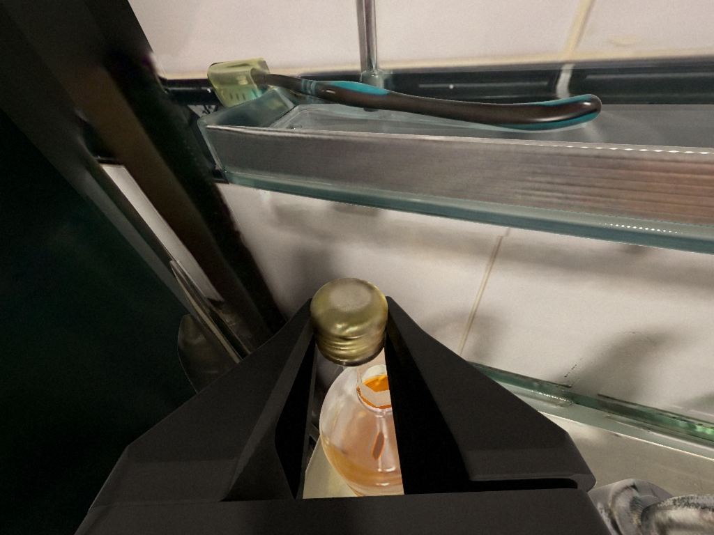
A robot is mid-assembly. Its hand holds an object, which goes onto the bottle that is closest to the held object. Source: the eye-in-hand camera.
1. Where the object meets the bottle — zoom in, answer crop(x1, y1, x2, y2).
crop(260, 280, 410, 430)
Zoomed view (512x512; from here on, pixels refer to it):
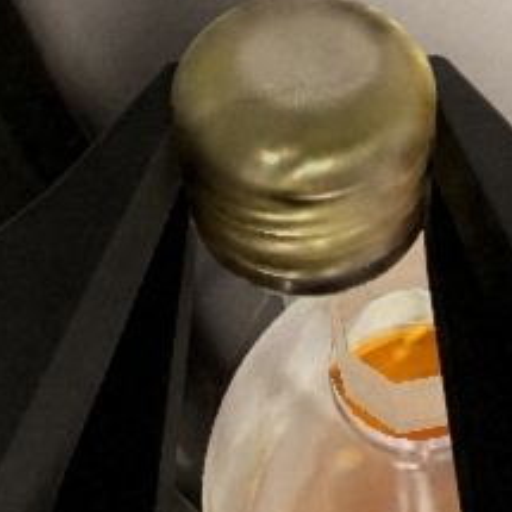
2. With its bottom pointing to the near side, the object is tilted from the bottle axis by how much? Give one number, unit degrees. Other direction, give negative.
-1.5
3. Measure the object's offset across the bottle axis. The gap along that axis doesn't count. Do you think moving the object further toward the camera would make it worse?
No
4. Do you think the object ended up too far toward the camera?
No
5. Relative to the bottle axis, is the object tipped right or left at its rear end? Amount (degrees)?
6.0° right
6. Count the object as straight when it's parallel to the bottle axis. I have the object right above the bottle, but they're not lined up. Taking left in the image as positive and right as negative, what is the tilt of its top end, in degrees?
-6.0°
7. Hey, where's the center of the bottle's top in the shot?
(410, 306)
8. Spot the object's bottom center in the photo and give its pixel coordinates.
(309, 179)
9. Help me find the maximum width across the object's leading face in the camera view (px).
245
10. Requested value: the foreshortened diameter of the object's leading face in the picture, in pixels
215
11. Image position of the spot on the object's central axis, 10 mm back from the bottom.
(308, 132)
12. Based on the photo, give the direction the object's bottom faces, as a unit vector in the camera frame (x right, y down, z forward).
[-0.01, 0.69, 0.72]
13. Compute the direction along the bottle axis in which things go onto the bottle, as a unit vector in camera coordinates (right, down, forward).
[0.10, 0.70, 0.71]
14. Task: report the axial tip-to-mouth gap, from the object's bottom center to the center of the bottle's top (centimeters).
2.99
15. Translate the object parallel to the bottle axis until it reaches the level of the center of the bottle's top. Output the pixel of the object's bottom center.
(334, 293)
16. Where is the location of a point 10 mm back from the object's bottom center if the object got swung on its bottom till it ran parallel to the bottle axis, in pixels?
(299, 131)
